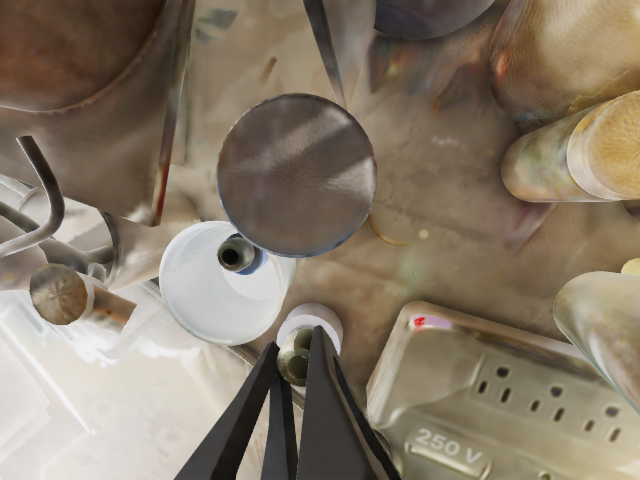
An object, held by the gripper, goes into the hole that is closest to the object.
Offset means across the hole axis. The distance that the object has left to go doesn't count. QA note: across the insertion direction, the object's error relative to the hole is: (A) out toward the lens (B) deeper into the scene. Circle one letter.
A
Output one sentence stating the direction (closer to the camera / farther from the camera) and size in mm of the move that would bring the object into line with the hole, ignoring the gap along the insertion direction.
Move it 16 mm farther from the camera.
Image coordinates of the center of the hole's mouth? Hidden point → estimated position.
(307, 345)
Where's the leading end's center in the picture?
(307, 348)
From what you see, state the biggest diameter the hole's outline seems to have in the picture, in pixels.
40 px
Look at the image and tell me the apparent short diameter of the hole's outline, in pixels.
36 px
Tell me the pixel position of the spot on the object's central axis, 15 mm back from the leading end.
(301, 364)
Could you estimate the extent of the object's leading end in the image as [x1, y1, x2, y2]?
[285, 327, 328, 368]
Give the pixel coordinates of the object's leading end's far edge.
(299, 366)
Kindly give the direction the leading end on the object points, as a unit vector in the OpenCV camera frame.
[0.14, -0.15, 0.98]
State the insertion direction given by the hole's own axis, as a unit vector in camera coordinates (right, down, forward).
[0.16, -0.14, 0.98]
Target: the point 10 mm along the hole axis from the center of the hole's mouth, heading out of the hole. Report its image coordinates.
(304, 353)
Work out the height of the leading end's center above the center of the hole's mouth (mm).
29 mm
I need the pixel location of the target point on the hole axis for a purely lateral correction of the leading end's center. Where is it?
(297, 372)
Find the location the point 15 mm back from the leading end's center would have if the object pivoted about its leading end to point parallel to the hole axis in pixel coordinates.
(300, 364)
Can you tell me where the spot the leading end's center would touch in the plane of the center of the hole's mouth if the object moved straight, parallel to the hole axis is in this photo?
(316, 323)
